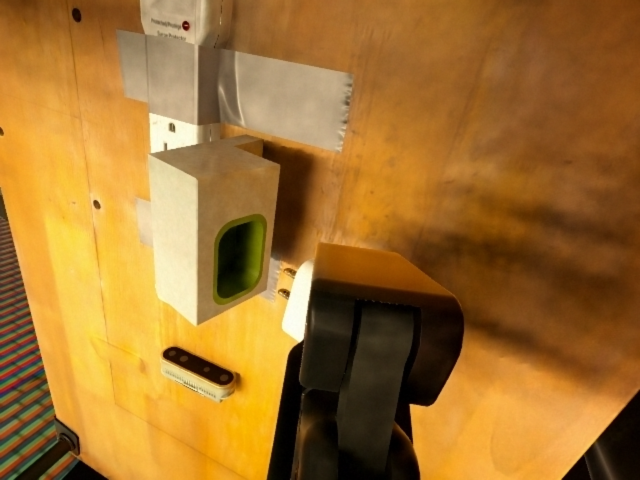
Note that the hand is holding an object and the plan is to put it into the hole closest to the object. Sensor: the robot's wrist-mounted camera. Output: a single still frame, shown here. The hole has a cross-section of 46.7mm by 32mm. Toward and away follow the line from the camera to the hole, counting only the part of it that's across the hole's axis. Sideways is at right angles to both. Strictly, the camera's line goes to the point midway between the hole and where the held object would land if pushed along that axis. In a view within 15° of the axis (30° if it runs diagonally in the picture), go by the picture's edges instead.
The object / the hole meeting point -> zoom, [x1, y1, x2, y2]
[160, 170, 330, 340]
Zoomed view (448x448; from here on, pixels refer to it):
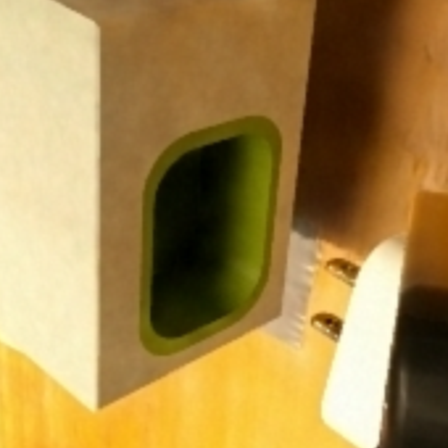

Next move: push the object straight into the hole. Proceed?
No. Roll the object 11° counterclockwise, as seen from its rear end. Move the object 3 mm down in the image and 4 mm towards the camera. Then guide it straight in.

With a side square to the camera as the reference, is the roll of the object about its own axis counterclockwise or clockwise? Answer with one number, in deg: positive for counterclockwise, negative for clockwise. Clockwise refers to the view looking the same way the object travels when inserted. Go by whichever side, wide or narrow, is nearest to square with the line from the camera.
30
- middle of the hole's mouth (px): (212, 237)
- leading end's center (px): (323, 289)
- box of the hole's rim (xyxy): [150, 133, 272, 337]
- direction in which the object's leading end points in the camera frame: [-0.77, -0.39, 0.50]
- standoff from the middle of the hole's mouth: 28 mm
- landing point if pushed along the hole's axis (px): (230, 231)
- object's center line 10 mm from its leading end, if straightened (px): (359, 311)
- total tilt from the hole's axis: 0°
